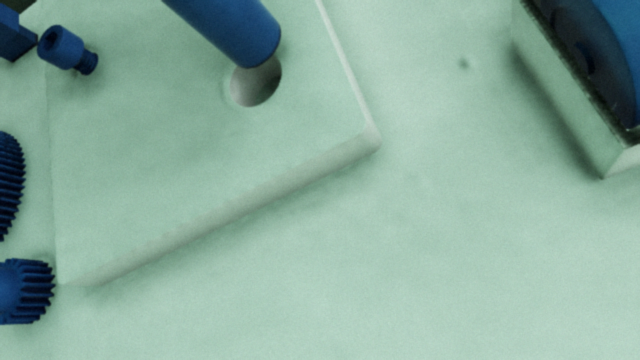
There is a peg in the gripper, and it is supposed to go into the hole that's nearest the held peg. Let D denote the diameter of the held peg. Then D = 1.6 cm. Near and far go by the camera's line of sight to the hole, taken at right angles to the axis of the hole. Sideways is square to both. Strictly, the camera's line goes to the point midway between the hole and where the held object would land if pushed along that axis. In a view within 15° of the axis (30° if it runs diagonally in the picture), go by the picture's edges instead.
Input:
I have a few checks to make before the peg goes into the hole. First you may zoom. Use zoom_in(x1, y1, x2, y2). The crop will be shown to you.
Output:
zoom_in(190, 0, 380, 190)
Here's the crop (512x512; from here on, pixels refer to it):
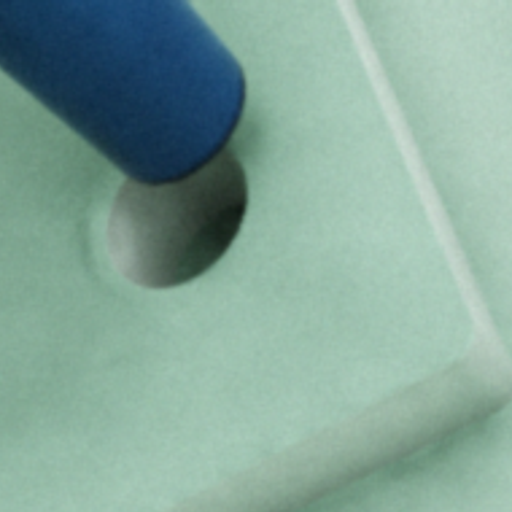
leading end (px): (178, 114)
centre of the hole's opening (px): (174, 212)
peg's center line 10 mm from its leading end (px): (118, 54)
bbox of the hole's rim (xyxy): [105, 138, 244, 287]
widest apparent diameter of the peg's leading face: 162 px
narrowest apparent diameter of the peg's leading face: 115 px
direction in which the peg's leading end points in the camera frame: [0.41, 0.26, 0.87]
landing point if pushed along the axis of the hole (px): (207, 144)
